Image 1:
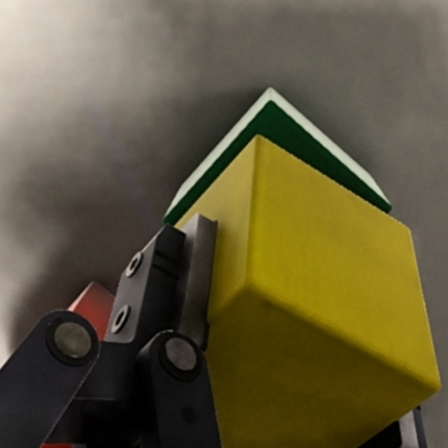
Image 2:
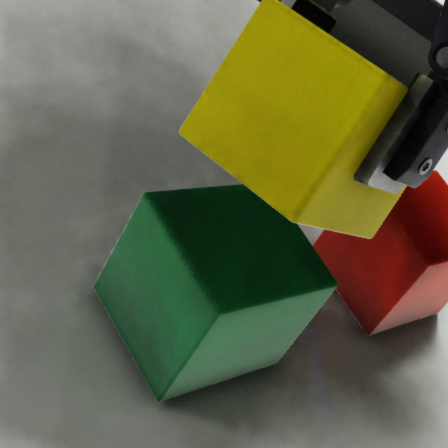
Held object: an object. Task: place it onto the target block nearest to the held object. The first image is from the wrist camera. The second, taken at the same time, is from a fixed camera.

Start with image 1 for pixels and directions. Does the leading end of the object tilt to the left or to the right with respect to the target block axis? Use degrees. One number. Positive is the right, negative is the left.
1
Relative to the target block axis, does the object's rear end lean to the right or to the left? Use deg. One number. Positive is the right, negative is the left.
-1
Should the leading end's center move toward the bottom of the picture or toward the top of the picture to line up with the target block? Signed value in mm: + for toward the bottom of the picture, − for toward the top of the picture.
-0.3
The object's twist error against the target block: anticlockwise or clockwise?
The twist error is anticlockwise.
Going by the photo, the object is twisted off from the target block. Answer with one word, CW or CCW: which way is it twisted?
CCW
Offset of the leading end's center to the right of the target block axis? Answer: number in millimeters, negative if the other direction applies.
-0.1
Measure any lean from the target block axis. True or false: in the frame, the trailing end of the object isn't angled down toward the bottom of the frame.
False
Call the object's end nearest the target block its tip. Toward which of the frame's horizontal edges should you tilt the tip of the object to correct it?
Toward the bottom edge
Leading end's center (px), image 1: [277, 239]
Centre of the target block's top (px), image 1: [277, 215]
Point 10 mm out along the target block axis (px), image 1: [277, 224]
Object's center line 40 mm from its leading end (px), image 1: [275, 365]
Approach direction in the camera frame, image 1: [-0.01, -0.12, 0.99]
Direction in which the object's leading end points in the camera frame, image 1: [0.02, -0.55, 0.84]
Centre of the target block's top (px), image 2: [246, 240]
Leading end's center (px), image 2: [280, 190]
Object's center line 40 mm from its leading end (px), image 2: [349, 84]
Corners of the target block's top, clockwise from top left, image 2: [142, 190], [269, 180], [341, 284], [218, 314]
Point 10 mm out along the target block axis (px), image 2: [259, 220]
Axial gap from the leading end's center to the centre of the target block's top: 24.6 mm
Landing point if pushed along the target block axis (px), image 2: [247, 239]
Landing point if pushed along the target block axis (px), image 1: [276, 216]
